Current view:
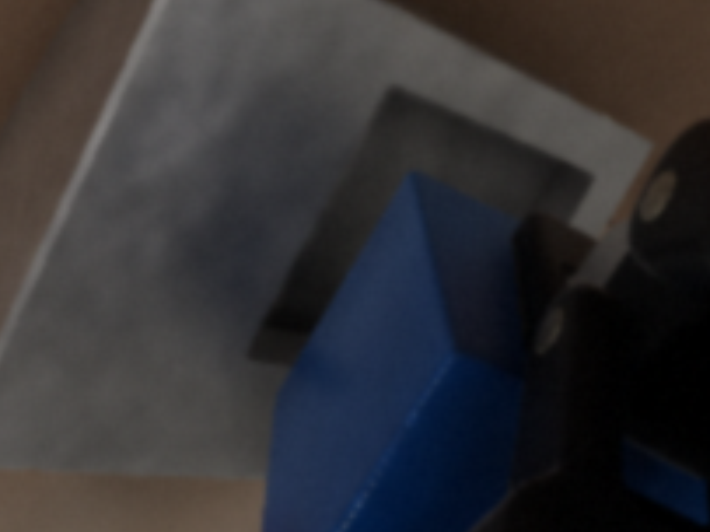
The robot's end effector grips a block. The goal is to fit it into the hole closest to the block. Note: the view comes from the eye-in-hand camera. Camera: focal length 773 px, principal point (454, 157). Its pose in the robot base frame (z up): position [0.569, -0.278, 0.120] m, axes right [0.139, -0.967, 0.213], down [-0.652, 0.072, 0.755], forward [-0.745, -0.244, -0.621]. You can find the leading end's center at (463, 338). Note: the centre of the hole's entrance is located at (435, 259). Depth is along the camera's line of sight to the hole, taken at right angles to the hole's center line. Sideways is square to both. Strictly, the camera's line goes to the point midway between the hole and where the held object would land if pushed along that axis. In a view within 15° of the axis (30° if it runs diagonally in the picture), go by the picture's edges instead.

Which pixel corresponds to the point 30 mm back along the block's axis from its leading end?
(496, 462)
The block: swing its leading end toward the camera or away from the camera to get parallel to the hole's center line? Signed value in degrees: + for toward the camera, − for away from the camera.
+16
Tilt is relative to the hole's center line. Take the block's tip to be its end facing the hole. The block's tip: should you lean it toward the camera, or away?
toward
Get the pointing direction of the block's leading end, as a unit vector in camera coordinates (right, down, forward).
[-0.14, -0.37, 0.92]
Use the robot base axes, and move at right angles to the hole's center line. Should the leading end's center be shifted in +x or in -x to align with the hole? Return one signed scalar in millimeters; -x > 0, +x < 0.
-7.5
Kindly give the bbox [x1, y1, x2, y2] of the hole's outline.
[243, 81, 597, 392]
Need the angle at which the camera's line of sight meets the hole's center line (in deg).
44°
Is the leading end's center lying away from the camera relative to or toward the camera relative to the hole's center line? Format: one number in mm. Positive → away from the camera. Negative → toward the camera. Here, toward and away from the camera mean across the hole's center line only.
+6.3
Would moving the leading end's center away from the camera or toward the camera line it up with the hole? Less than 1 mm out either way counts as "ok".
Toward
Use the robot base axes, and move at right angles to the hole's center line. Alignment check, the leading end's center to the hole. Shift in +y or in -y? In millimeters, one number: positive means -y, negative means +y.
+1.0
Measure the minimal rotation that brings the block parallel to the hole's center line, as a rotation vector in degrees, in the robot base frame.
[19, -5, -9]
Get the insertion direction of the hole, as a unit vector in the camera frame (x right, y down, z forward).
[-0.49, -0.41, 0.77]
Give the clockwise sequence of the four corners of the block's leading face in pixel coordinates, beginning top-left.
(410, 164), (650, 281), (507, 480), (273, 396)
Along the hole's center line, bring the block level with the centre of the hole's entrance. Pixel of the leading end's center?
(429, 297)
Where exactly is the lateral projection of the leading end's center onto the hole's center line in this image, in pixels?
(470, 298)
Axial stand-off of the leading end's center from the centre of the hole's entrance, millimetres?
13.1 mm
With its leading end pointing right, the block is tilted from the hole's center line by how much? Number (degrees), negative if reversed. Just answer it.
+14
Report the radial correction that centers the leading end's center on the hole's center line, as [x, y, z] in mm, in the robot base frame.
[7.5, -1.0, -3.5]
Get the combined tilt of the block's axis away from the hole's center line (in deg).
22°
